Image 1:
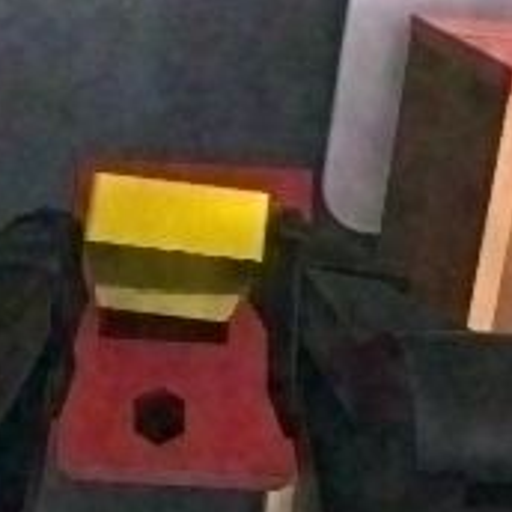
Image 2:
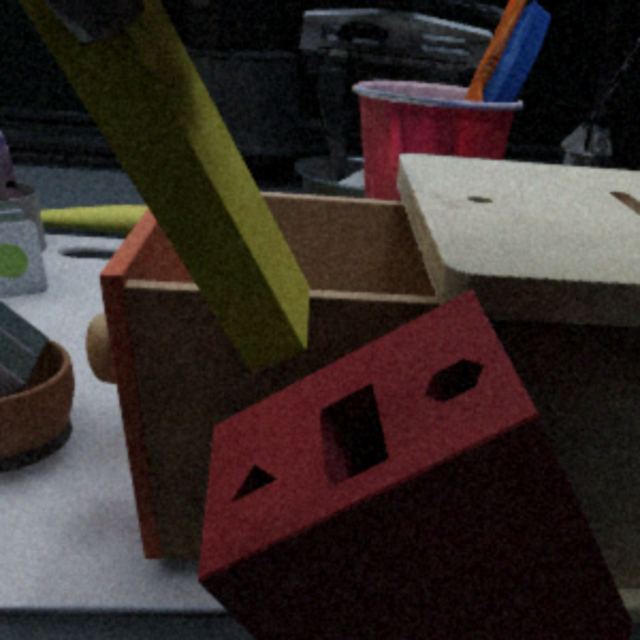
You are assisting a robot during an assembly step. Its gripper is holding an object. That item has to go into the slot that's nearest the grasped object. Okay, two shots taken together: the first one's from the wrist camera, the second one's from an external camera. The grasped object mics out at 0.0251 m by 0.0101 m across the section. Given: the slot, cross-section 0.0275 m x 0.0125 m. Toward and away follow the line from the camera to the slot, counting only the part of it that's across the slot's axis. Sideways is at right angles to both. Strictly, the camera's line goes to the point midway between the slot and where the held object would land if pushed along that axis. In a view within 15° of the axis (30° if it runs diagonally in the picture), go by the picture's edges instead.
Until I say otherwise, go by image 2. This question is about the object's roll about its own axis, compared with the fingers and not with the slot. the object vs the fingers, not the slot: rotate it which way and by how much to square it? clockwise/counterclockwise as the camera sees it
counterclockwise, 5.3°
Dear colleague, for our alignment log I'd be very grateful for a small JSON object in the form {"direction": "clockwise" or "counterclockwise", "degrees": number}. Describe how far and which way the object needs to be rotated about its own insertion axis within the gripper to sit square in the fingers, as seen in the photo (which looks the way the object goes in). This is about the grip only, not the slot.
{"direction": "counterclockwise", "degrees": 5.3}
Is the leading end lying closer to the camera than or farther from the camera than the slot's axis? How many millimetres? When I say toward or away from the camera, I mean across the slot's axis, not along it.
0 mm
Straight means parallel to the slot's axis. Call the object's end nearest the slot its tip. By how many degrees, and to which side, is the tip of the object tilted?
4.0° to the left
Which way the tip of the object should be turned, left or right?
It should be turned to the right.
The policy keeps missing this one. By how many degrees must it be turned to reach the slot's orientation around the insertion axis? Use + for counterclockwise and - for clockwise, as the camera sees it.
3.9°
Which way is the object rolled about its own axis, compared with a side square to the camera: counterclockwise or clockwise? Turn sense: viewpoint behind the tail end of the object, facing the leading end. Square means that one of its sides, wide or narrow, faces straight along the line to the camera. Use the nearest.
Clockwise
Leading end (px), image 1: x=164, y=289
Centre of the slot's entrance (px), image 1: x=164, y=311
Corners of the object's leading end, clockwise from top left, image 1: x=104, y=257, x=231, y=273, x=225, y=322, x=97, y=306
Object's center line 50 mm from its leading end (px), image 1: x=171, y=246
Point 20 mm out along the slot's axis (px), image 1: x=165, y=292
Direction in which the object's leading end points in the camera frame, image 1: [0.00, 0.22, 0.98]
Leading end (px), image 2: x=284, y=330
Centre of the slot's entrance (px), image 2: x=351, y=432
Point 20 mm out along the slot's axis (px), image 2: x=295, y=349
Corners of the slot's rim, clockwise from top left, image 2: x=319, y=410, x=372, y=382, x=389, y=458, x=327, y=489
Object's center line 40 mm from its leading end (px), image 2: x=145, y=86
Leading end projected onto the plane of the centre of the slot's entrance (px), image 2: x=352, y=432
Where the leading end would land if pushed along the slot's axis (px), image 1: x=163, y=312
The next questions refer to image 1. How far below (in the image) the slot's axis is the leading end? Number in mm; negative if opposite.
0
